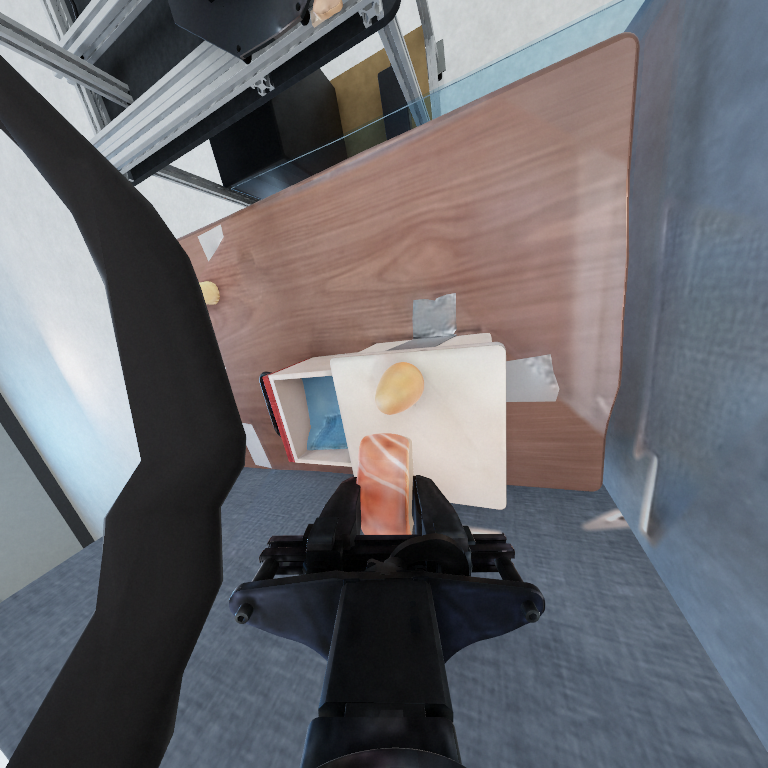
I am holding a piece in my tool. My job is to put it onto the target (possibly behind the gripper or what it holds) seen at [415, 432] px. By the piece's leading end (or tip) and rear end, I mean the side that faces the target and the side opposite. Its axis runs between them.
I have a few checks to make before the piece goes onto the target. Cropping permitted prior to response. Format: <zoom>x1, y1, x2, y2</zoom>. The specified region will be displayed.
<zoom>220, 260, 590, 630</zoom>
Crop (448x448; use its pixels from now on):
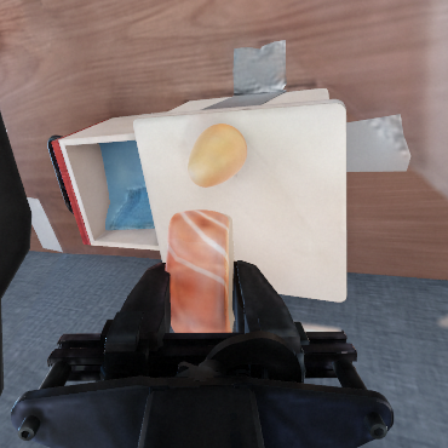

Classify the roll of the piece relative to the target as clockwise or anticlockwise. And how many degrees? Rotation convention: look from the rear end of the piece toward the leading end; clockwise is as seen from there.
Clockwise, 1°

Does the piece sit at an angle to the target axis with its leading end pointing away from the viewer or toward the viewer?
Away

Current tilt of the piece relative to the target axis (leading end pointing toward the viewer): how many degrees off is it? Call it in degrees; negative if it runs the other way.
-19

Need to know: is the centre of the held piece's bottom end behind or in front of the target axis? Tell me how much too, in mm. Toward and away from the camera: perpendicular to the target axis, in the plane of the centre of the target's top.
In front, 7.9 mm

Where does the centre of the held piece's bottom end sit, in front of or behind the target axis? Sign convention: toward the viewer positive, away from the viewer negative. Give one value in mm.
7.9

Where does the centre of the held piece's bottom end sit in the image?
[207, 261]

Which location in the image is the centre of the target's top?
[236, 209]

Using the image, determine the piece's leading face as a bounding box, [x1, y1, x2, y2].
[178, 210, 237, 314]

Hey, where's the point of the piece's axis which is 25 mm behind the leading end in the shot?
[194, 282]

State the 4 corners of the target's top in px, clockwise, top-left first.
[130, 118], [346, 100], [348, 304], [165, 279]

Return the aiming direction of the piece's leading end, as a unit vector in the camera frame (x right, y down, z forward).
[0.25, -0.02, 0.97]

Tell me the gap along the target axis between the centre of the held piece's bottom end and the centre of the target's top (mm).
69.0 mm

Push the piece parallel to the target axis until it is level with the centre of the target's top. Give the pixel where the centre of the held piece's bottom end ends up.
[237, 199]

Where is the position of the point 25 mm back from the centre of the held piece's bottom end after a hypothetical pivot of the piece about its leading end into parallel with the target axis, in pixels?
[189, 297]

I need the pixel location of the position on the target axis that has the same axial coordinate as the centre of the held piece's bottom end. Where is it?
[205, 273]

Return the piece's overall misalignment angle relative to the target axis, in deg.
19°
